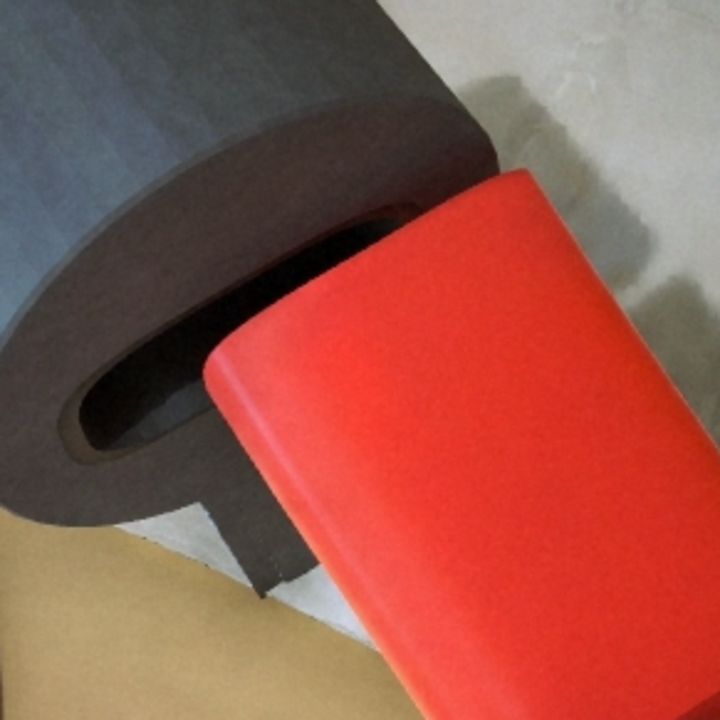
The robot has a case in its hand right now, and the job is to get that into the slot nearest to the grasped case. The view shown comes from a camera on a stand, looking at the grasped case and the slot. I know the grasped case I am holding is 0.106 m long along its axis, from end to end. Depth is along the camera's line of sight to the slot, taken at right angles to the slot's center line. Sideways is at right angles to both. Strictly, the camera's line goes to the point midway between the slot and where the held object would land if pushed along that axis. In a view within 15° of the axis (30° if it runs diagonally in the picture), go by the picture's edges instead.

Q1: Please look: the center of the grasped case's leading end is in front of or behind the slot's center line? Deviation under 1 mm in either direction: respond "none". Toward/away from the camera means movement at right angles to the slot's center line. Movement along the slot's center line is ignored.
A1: in front

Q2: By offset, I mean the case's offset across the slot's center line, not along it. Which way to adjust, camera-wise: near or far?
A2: Far.

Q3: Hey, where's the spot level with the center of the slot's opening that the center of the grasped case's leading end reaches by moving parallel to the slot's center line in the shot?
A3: [344, 251]

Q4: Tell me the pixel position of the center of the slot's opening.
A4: [245, 335]

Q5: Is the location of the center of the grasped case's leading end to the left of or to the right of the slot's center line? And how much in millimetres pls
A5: 14.4 mm right

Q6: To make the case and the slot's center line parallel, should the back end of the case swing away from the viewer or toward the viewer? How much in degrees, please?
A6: 6 degrees toward

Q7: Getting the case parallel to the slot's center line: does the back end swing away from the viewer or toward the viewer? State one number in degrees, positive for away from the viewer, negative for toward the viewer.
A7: -6

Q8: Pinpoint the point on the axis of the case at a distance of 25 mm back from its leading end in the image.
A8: [490, 463]

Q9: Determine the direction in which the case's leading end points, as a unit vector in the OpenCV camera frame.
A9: [-0.48, -0.81, 0.34]

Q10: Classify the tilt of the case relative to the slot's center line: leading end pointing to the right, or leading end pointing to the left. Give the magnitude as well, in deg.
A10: 2 degrees right

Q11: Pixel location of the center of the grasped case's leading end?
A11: [366, 280]

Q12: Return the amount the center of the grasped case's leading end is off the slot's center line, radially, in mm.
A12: 14.5
